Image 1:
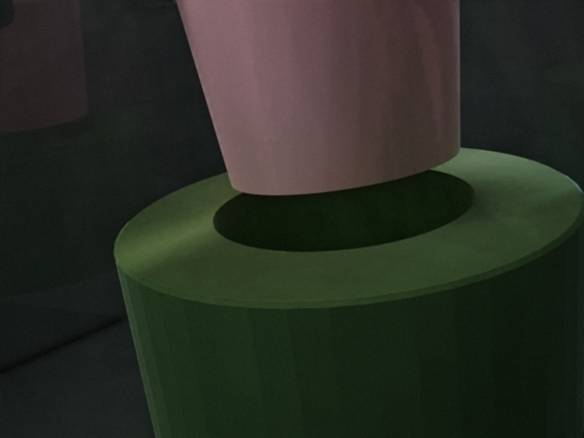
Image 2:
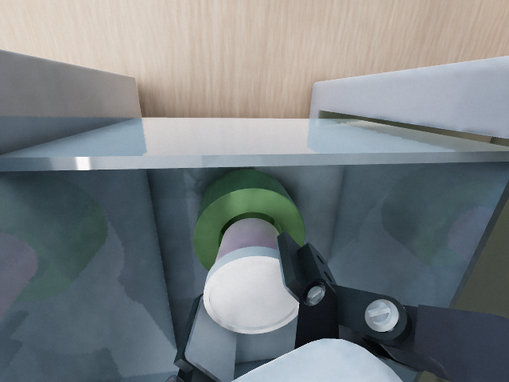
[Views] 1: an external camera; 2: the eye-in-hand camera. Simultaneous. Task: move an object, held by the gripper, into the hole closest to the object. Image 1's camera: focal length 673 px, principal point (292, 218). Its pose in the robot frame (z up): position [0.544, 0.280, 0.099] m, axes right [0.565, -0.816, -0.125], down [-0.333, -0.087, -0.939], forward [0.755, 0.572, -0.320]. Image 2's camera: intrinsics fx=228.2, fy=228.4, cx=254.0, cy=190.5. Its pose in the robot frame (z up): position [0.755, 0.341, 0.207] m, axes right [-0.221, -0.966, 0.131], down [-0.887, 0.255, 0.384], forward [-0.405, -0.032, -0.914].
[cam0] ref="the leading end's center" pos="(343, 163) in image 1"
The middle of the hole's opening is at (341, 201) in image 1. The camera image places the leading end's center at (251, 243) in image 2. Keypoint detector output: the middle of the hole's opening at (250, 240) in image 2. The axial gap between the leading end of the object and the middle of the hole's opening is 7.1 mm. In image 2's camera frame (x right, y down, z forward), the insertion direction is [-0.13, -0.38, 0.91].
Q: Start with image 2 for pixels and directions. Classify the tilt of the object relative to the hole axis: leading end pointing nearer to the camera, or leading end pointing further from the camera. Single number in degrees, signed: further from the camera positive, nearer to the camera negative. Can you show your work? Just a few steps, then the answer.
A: If it were straight, the object would be seen about 36° from end-on
It's seen about 35° from end-on
Its tail end leans 36 - 35 = 1° nearer to the camera, so its leading end points further from the camera
=> 1
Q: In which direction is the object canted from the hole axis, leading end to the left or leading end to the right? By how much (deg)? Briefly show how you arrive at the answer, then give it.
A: Leading end at (251, 243)
50 mm back along its center line: (255, 298)
If it were straight, that would be at (262, 298)
The difference has a component of 6.9 px to the left
At about 1.84 px/mm, that's 6.9 / 1.84 = 3.8 mm
Its tail end leans asin(3.8 / 50) = 4° that way, so its leading end points to the right
=> right, 4 degrees
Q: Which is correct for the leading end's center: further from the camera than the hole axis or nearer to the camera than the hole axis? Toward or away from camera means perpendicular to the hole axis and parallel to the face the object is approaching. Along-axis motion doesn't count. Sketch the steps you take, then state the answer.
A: Image 2: leading end at (251, 243), hole at (250, 240)
Image 1: leading end at (343, 163), hole at (341, 201)
Let g be the gap along the axis, d the offset away from image 2's camera, and s the offset to the right in image 2
s ≈ -0.1 mm
In image 2 it looks 2.4 mm out along the axis: 0.58 g + 0.81 d = 2.4
In image 1 it looks 7.3 mm out along the axis: 0.95 g - 0.25 d - 0.18 s = 7.3
Solving: g = 7.1 mm, d = -2.1 mm
=> nearer
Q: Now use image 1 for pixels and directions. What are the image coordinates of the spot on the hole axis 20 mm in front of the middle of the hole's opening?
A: (330, 99)
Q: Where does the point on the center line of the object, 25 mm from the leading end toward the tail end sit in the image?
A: (323, 31)
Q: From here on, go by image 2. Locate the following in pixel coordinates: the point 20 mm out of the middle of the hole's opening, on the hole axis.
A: (254, 257)
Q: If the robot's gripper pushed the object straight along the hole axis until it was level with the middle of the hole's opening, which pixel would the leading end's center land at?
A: (250, 238)
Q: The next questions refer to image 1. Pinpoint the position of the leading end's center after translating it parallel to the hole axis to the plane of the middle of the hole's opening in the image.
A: (347, 198)
